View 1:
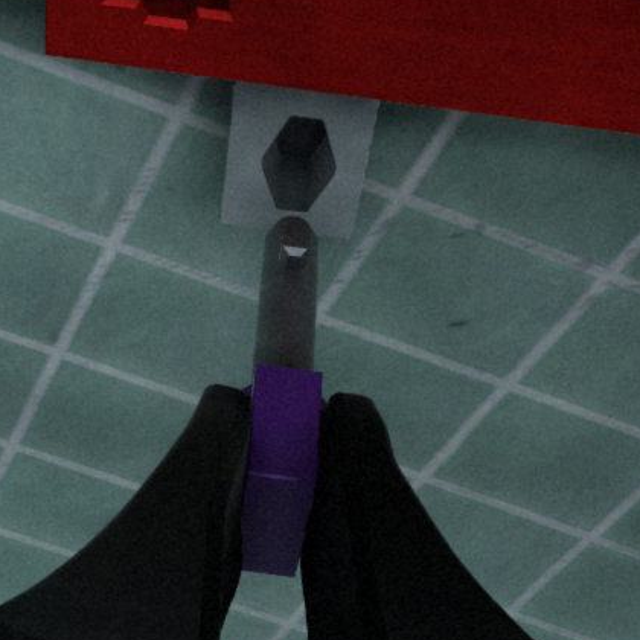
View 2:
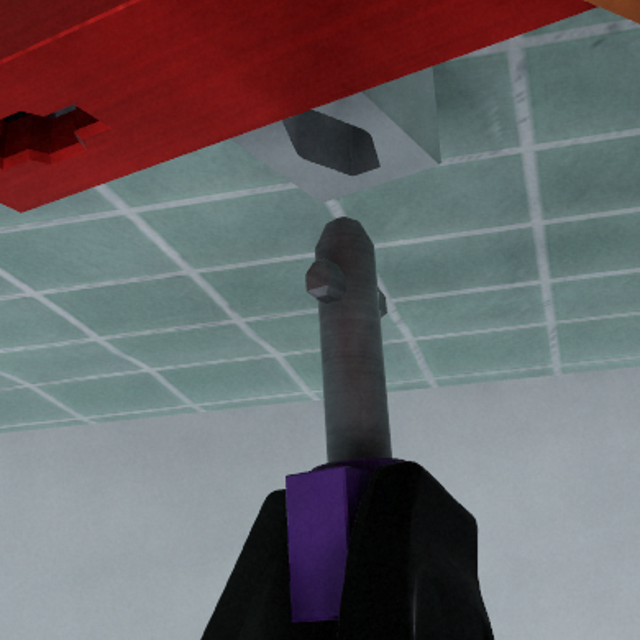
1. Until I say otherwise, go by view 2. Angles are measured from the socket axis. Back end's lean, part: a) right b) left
a
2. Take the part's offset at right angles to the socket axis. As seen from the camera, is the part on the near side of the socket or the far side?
far
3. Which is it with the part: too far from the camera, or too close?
Too far from the camera, 1.9 mm.
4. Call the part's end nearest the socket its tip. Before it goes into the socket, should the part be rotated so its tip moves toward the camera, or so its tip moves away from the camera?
It should be rotated so its tip moves away from the camera.
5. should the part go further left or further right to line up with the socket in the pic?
further left
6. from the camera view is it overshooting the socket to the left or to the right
to the right
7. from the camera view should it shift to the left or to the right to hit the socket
to the left
